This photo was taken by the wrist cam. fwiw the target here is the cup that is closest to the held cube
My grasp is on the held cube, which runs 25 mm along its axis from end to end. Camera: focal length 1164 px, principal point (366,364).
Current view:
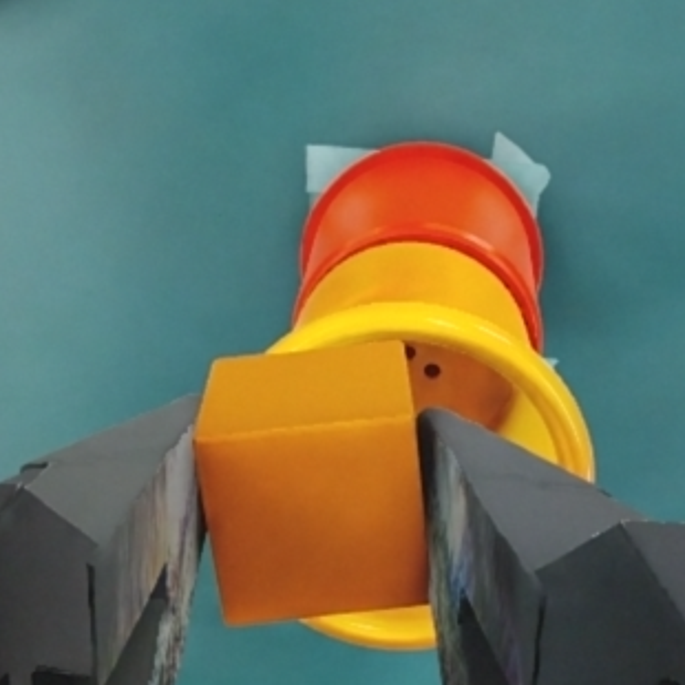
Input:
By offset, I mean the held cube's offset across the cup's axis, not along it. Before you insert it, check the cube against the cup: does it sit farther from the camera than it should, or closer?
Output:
Closer

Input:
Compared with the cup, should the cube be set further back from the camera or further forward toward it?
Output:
Further back

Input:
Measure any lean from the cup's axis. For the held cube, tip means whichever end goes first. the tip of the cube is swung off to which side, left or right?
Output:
left

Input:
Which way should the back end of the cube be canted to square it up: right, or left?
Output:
It should be canted left.

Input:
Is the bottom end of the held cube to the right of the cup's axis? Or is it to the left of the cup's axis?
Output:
left

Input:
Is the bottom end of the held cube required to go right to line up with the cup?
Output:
yes

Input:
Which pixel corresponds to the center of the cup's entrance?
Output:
(400,493)

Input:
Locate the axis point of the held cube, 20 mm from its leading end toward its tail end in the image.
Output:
(316,505)

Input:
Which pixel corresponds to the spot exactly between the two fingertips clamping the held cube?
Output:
(314,466)

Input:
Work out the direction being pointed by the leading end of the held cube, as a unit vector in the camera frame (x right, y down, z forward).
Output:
[-0.02, -0.36, 0.93]

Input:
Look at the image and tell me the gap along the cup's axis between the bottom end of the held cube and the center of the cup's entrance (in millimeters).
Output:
21 mm

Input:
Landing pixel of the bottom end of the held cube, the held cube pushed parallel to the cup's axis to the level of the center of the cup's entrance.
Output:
(333,375)

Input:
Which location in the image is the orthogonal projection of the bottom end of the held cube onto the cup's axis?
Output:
(395,564)
